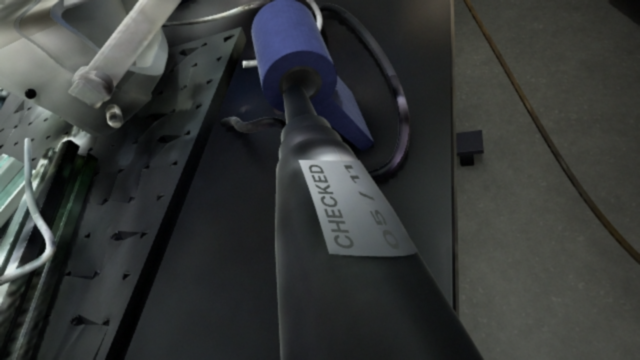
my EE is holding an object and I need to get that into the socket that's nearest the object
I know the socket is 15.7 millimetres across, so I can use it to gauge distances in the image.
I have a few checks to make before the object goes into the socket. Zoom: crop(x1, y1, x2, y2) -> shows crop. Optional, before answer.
crop(220, 50, 370, 200)
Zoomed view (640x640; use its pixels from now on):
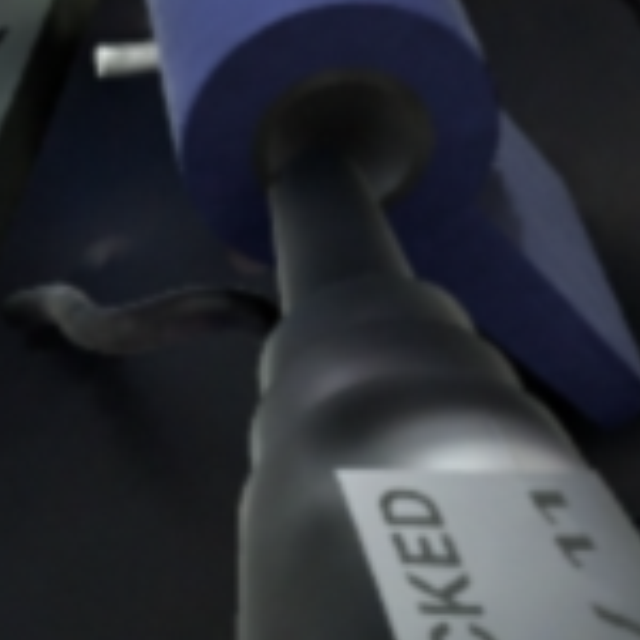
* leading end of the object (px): (318, 191)
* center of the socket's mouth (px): (343, 148)
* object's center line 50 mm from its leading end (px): (417, 522)
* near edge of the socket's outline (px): (325, 85)
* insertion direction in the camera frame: [-0.21, -0.74, 0.63]
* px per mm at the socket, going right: 9.7
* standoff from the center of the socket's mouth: 2.7 mm
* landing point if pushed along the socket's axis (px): (313, 176)
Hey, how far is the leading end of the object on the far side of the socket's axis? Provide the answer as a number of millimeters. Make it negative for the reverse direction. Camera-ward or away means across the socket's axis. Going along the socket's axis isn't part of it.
2.2
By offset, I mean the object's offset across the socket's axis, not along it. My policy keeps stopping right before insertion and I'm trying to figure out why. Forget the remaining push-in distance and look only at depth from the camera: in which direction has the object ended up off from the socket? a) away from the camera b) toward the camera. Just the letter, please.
a
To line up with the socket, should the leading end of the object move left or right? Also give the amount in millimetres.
right, 3.7 mm
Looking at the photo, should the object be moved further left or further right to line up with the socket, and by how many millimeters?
Further right, 3.7 mm
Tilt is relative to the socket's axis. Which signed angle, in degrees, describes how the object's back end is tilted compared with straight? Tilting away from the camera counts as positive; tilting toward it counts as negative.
-4°
